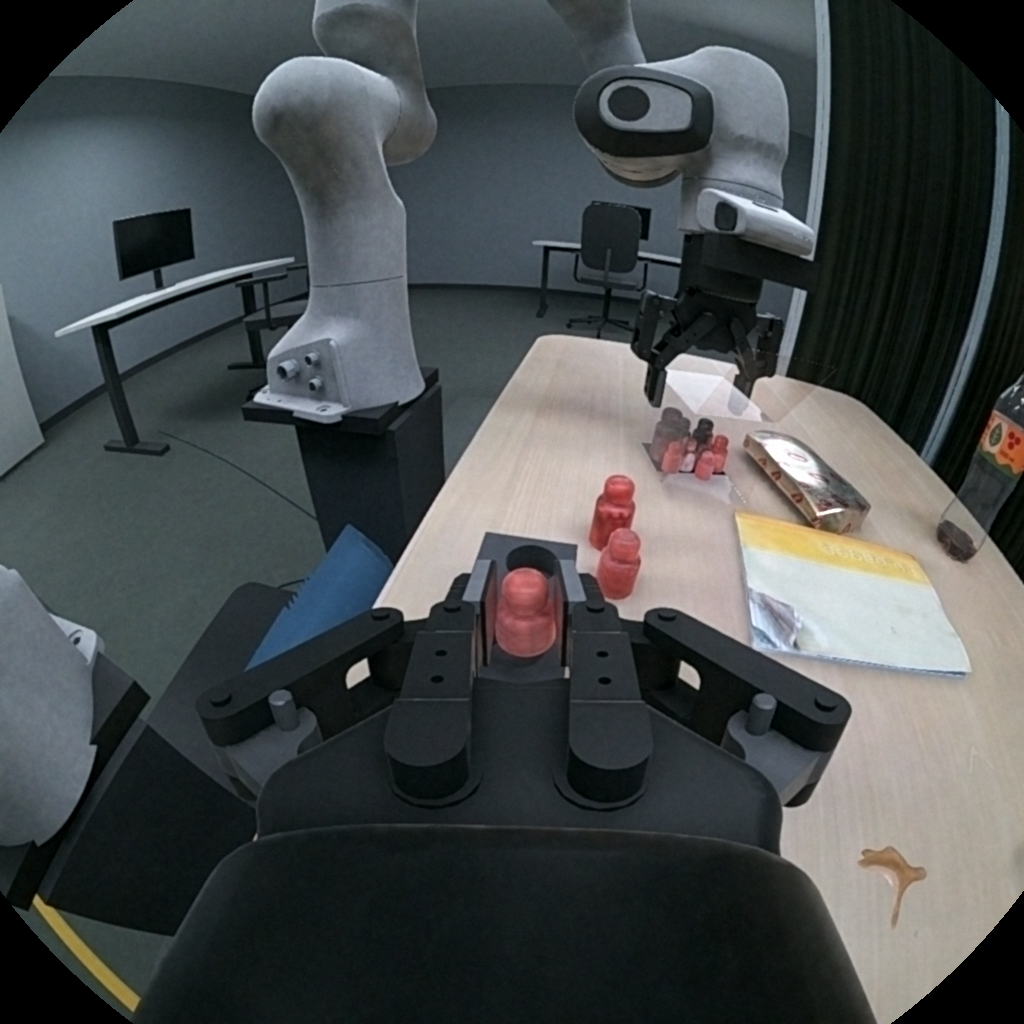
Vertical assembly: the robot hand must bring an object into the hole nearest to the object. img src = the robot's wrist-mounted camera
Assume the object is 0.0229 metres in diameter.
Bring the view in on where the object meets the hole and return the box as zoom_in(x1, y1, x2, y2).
zoom_in(380, 520, 640, 780)
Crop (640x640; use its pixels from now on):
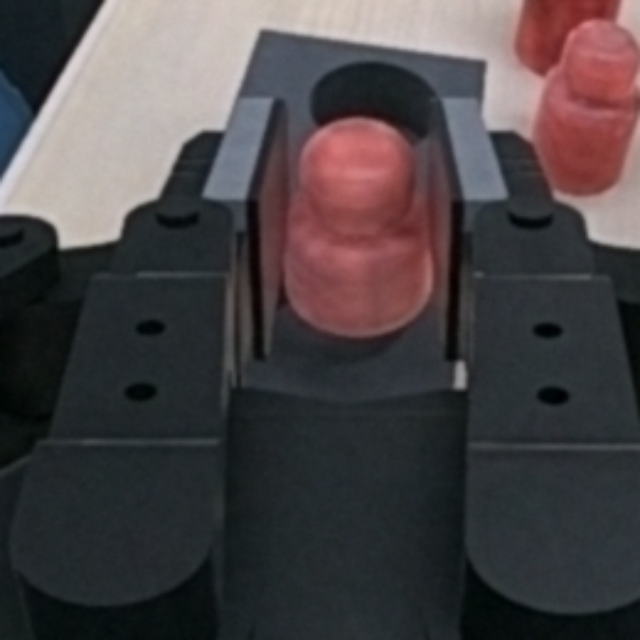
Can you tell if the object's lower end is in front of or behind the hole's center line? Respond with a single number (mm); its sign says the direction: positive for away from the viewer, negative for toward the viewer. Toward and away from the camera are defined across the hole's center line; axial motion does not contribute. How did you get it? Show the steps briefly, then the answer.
Lower end at (358, 282), hole at (334, 298)
Gap along the axis ≈ 23.4 mm
Pushed straight in, it lands at (349, 362)
Its miss has a component of 62.5 px toward the viewer
Scale that way ≈ 4.54 px/mm
Offset = 62.5 / 4.54 = 13.8 mm
=> -13.8
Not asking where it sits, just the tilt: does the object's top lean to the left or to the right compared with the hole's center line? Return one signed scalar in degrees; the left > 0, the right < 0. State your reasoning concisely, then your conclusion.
Lower end at (358, 282)
20 mm back along its center line: (357, 191)
If it were straight, that would be at (367, 199)
The difference has a component of 10.0 px to the left
At about 6.91 px/mm, that's 10.0 / 6.91 = 1.4 mm
Its top leans asin(1.4 / 20) = 4° that way, so its lower end points to the right
=> 4
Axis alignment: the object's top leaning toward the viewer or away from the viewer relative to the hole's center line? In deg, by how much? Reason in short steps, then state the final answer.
Lower end at (358, 282)
20 mm back along its center line: (357, 191)
If it were straight, that would be at (367, 199)
The difference has a component of 6.9 px away from the viewer
At about 5.1 px/mm, that's 6.9 / 5.1 = 1.4 mm
Its top leans asin(1.4 / 20) = 4° that way, so its lower end points toward the viewer
=> 4° away
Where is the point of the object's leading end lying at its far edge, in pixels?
(362, 231)
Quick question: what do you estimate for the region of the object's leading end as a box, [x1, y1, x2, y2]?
[285, 231, 430, 338]
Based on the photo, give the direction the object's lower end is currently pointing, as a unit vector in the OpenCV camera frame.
[0.02, 0.84, 0.54]
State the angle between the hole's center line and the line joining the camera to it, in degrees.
37
